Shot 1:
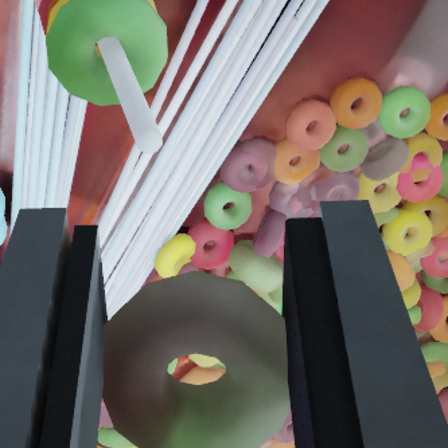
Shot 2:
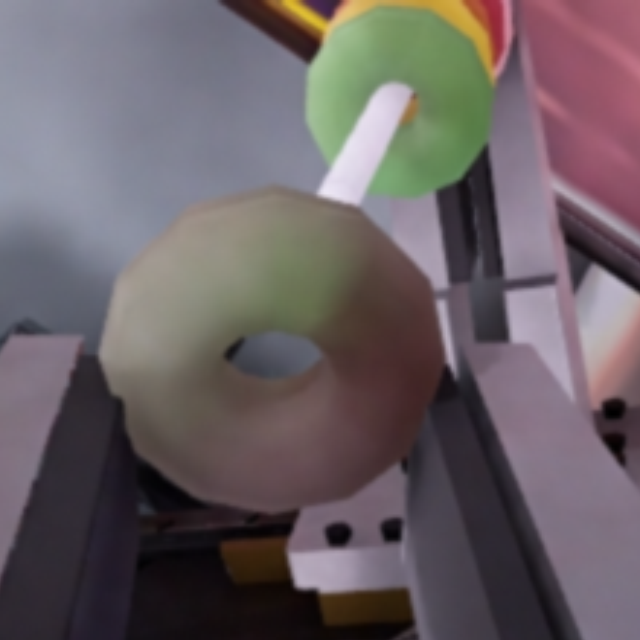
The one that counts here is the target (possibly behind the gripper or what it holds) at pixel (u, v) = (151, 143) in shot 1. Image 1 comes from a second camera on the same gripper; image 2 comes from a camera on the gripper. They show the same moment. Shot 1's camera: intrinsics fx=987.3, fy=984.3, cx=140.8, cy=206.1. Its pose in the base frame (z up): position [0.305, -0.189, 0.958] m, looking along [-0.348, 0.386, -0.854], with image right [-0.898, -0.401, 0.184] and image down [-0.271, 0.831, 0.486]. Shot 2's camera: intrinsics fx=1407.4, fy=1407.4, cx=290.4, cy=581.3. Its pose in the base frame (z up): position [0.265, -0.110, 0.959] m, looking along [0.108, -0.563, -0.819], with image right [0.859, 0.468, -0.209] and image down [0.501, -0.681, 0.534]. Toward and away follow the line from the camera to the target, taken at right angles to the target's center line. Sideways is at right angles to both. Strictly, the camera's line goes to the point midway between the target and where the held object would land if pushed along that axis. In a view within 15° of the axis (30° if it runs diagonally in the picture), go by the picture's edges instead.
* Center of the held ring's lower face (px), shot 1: (196, 348)
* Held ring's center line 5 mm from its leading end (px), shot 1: (196, 376)
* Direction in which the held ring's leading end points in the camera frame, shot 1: [0.05, -0.37, 0.93]
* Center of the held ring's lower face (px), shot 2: (272, 318)
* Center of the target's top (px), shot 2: (335, 202)
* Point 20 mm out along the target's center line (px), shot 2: (279, 298)
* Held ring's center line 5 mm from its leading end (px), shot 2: (273, 368)
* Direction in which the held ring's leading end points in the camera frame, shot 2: [-0.02, -0.67, 0.75]
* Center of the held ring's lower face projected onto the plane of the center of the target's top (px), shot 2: (372, 145)
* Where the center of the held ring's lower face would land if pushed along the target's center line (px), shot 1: (131, 179)

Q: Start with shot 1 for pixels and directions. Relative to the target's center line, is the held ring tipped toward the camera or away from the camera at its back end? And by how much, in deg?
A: Toward, 12°

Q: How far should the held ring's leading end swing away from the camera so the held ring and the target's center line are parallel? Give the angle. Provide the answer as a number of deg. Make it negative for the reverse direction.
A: -12

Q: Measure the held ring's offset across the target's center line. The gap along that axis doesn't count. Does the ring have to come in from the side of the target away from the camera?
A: Yes

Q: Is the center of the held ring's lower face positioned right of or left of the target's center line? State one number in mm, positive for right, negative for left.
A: -3.8

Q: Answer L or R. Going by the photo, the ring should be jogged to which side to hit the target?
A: R

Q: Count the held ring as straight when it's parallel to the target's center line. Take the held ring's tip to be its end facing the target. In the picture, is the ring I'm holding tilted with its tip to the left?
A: No

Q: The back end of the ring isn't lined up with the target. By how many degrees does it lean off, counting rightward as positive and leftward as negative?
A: -10°
